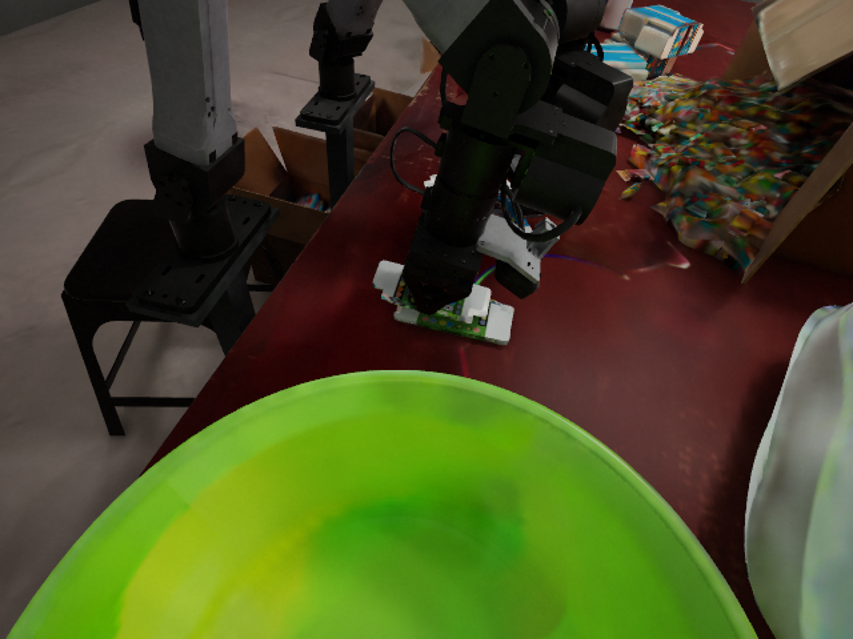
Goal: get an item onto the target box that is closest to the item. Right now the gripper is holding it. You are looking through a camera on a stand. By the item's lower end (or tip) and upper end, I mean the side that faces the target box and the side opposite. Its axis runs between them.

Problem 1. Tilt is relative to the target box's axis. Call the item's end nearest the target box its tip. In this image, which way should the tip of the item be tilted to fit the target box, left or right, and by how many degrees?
Right, 4.5 degrees
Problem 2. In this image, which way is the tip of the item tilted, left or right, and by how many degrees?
Left, 4.5 degrees
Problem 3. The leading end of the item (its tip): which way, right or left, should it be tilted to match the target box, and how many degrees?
Right, 4.5°
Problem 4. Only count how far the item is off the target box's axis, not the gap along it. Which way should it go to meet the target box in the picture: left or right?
Right
